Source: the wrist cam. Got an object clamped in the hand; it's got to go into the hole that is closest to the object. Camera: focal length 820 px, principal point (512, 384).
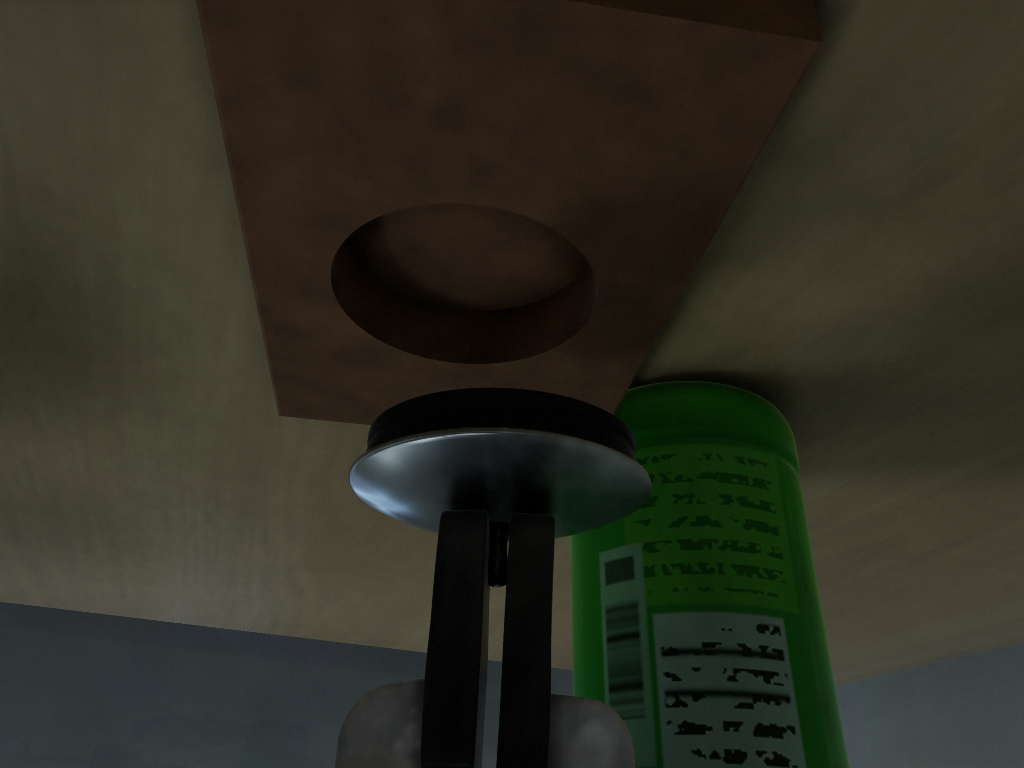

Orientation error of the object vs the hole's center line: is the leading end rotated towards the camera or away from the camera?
Towards
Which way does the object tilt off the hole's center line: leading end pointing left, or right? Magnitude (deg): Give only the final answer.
Left, 1°
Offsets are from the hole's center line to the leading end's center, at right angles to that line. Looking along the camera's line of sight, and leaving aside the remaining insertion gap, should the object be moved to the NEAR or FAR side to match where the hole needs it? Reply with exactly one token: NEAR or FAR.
FAR
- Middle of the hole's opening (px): (464, 294)
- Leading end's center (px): (501, 445)
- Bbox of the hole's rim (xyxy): [330, 203, 597, 364]
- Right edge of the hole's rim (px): (595, 303)
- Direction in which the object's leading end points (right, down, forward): [0.03, -0.89, 0.45]
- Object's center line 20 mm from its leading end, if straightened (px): (496, 557)
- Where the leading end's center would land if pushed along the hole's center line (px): (509, 287)
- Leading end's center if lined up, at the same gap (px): (451, 450)
